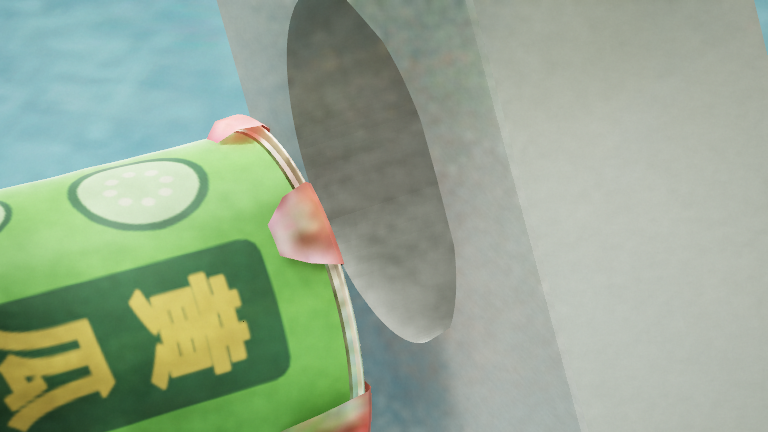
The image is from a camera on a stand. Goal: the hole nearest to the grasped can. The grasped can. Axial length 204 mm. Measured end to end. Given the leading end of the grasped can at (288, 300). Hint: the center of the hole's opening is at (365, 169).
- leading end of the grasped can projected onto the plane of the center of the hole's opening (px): (393, 263)

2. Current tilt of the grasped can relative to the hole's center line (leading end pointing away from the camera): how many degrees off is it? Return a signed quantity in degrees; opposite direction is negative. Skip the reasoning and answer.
3

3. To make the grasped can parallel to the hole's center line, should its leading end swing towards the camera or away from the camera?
towards

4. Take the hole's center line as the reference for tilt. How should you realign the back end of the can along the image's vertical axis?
Tilt it down
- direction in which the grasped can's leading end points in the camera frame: [0.89, -0.24, 0.39]
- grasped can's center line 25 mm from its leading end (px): (160, 337)
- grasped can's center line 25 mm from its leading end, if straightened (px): (161, 344)
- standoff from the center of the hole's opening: 22 mm
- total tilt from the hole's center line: 4°
